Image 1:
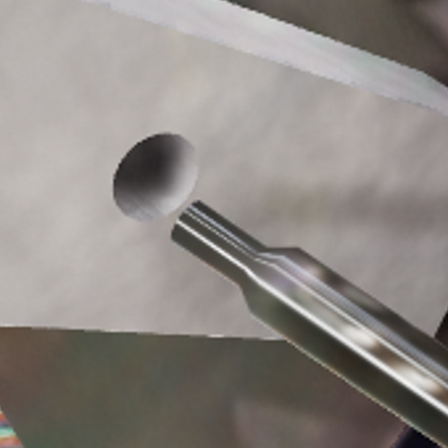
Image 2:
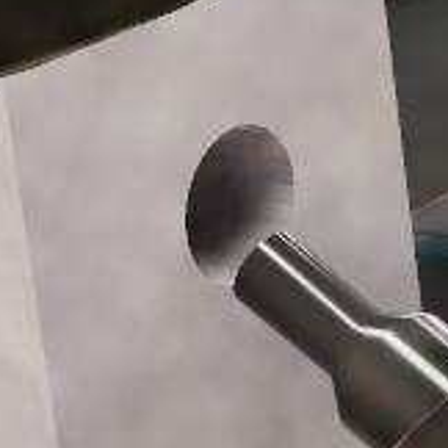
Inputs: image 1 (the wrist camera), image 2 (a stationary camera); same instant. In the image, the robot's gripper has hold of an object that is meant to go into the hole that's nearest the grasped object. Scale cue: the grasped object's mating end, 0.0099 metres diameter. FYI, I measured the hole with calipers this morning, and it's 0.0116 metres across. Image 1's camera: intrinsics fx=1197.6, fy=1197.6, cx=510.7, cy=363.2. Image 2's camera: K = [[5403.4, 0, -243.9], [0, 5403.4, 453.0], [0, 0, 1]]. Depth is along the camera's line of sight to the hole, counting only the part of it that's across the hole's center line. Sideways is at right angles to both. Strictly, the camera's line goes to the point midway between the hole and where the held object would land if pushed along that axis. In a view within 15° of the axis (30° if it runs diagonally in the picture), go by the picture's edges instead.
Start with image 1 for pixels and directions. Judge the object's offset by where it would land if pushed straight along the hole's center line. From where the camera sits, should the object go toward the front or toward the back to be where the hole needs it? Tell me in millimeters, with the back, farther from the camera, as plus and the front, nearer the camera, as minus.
-3.8 mm
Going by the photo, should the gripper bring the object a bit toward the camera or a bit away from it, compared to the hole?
A bit toward the camera, 3.8 mm.
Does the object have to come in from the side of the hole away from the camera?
Yes
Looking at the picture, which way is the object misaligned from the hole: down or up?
Down
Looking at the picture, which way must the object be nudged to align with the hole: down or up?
Up
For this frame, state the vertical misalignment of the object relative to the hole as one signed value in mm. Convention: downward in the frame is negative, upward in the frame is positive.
-1.7 mm
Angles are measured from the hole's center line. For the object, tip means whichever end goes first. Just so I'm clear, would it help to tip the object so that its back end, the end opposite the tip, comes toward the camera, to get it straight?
Yes
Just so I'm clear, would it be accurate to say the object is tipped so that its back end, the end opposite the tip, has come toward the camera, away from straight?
No
